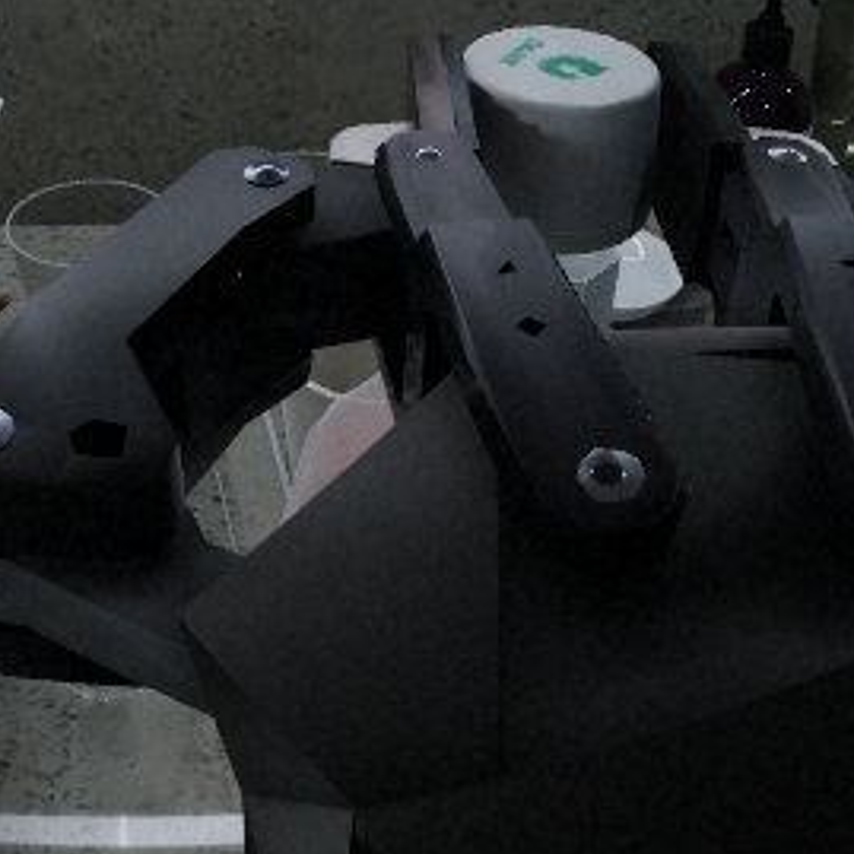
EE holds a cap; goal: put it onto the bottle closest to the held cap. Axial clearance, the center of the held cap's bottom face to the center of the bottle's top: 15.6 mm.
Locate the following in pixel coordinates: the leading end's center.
(546, 198)
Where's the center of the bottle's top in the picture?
(544, 241)
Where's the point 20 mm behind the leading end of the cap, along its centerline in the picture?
(559, 82)
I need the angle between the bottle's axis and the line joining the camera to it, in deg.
58°
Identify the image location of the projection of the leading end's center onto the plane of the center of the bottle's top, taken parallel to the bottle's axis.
(536, 280)
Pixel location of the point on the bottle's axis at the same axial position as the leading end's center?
(553, 162)
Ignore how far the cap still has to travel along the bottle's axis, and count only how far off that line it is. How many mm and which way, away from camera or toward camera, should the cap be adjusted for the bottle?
12 mm away from the camera.
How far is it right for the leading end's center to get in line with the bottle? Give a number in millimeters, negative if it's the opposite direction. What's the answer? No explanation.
0
